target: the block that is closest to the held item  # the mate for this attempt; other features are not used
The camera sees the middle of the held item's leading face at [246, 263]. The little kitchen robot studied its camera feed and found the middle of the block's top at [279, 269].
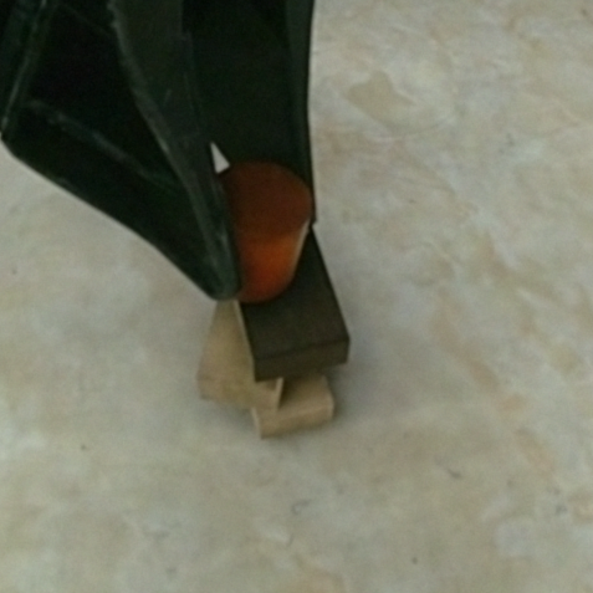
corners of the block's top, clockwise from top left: [215, 206], [303, 191], [352, 340], [252, 361]
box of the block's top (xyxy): [215, 191, 352, 361]
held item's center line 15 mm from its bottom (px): [252, 231]
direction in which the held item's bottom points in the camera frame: [-0.34, 0.55, 0.76]
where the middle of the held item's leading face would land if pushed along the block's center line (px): [246, 271]

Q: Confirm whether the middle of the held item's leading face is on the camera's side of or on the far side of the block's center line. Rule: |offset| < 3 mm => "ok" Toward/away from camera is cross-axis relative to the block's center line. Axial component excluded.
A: ok

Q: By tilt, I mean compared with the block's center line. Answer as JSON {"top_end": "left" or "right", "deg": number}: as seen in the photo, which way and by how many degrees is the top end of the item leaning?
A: {"top_end": "right", "deg": 9.2}

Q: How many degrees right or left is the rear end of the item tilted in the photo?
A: 9.2° right.
